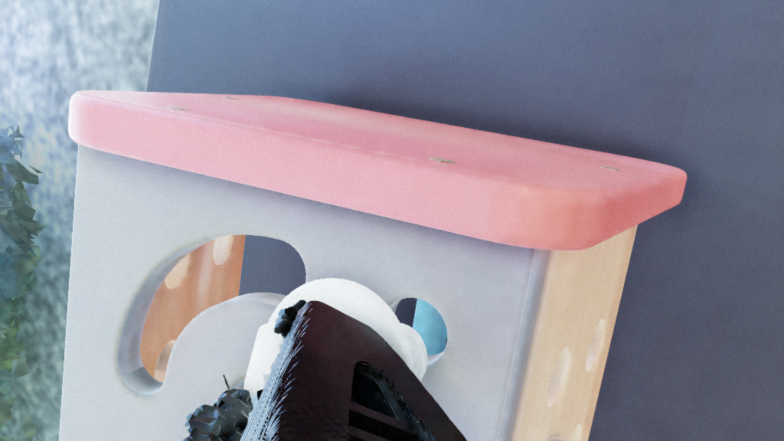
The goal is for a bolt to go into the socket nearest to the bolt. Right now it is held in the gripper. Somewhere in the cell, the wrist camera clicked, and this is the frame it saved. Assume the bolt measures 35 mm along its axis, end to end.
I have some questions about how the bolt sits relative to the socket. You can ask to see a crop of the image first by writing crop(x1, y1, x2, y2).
crop(280, 241, 480, 441)
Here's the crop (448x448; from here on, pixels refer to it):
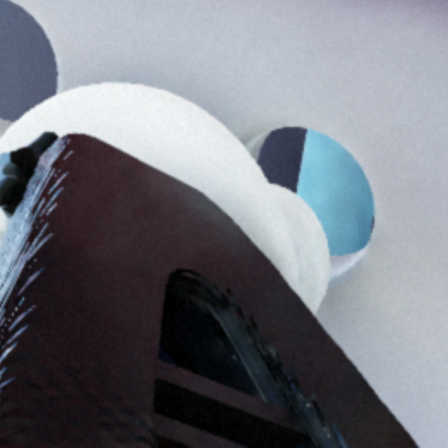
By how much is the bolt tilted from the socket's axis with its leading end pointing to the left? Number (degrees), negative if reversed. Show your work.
Leading end at x=274, y=257
10 mm back along its center line: x=215, y=269
If it were straight, that would be at x=232, y=292
The difference has a component of 19.2 px to the left
At about 10.51 px/mm, that's 19.2 / 10.51 = 1.8 mm
Its rear end leans asin(1.8 / 10) = 10° that way, so its leading end points to the right
Answer: -10
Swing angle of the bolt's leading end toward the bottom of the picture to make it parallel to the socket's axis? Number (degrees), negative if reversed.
-10
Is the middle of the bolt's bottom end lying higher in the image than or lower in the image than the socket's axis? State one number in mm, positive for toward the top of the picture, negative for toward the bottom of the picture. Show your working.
Leading end at x=274, y=257, socket at x=296, y=206
Gap along the axis ≈ 5.8 mm
Pushed straight in, it lands at x=296, y=239
Its miss has a component of 33.3 px toward the bottom of the picture
Scale that way ≈ 9.96 px/mm
Offset = 33.3 / 9.96 = 3.3 mm
Answer: -3.3
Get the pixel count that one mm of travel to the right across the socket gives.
9.7
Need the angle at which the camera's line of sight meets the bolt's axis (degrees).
32
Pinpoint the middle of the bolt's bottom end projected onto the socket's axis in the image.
x=274, y=223
